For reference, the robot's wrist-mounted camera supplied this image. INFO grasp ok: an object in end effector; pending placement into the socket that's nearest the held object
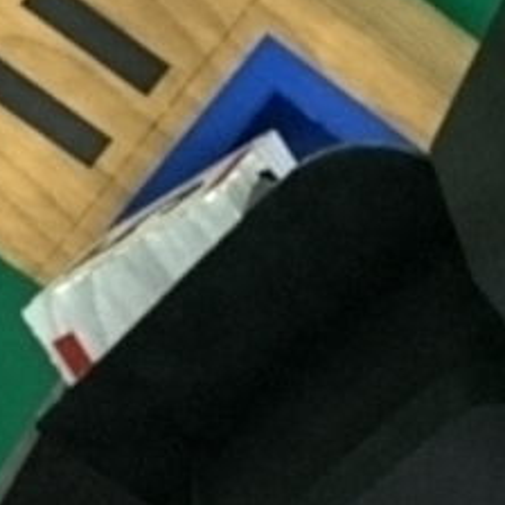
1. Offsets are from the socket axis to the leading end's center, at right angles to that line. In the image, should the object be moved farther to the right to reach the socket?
Yes
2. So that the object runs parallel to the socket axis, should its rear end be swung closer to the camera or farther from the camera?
farther
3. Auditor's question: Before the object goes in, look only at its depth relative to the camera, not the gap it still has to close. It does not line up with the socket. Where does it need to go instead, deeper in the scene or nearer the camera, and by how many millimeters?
Nearer the camera, 3 mm
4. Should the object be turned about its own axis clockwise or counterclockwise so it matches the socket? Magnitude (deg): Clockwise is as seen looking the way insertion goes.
counterclockwise, 18 degrees
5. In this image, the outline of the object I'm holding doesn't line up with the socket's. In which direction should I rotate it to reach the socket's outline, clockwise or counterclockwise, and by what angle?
Counterclockwise, 18°.
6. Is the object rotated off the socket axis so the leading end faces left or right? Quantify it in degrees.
right, 9 degrees
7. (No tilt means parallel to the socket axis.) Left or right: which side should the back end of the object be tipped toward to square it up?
Right
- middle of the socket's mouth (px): [295, 238]
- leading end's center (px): [245, 272]
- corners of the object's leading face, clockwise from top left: [102, 234], [274, 128], [394, 311], [218, 408]
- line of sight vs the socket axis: 27 degrees
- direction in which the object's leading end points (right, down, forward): [0.21, -0.18, 0.96]
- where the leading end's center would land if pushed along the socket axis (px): [249, 252]
